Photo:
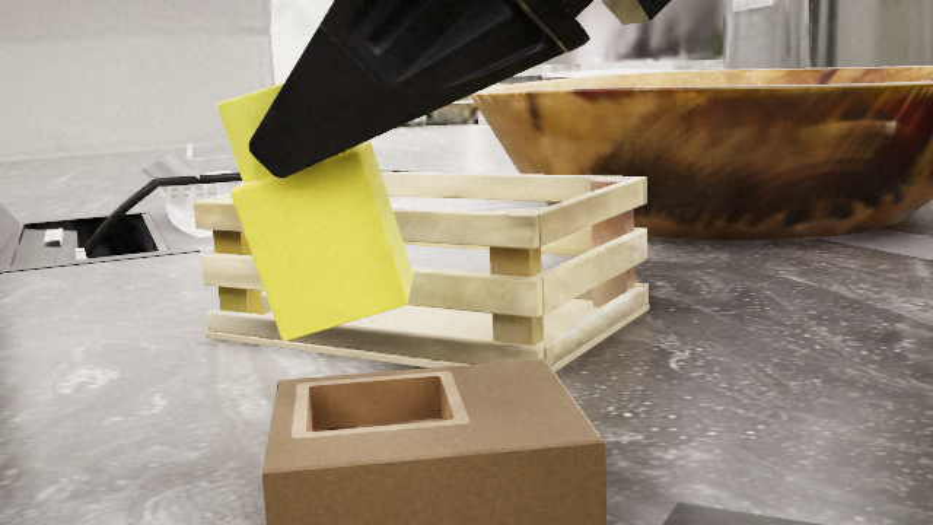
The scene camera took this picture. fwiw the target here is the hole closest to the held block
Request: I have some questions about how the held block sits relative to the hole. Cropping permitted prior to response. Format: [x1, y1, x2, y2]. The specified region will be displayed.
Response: [140, 15, 650, 525]
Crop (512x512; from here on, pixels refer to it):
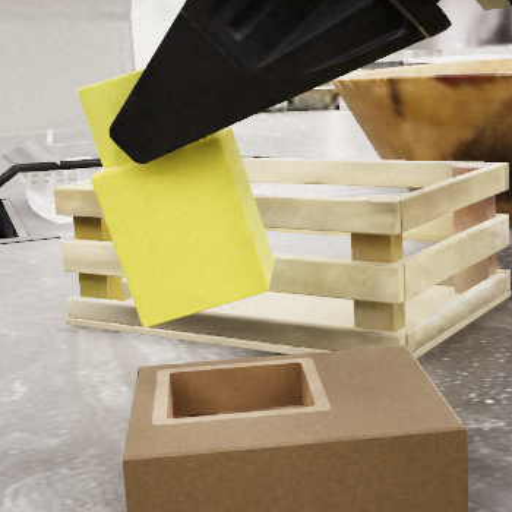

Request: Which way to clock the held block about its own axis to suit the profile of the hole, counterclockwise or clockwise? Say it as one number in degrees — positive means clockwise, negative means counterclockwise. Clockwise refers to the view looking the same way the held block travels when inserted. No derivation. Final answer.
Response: -7.2

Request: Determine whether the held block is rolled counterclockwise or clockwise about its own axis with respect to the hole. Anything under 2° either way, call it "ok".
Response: Clockwise

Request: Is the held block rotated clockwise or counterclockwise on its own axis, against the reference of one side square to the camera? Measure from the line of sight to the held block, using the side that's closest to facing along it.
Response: Clockwise

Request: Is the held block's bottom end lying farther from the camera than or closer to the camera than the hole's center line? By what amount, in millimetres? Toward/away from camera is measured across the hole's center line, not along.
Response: Closer, 1.9 mm

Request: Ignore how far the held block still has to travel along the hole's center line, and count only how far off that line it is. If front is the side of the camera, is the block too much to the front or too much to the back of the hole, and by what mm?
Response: Too much to the front, 1.9 mm.
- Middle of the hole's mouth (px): [238, 388]
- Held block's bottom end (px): [212, 293]
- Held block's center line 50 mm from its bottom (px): [147, 102]
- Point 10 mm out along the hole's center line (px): [236, 351]
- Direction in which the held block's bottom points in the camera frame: [0.29, 0.93, 0.21]
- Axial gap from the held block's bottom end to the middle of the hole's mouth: 26.4 mm
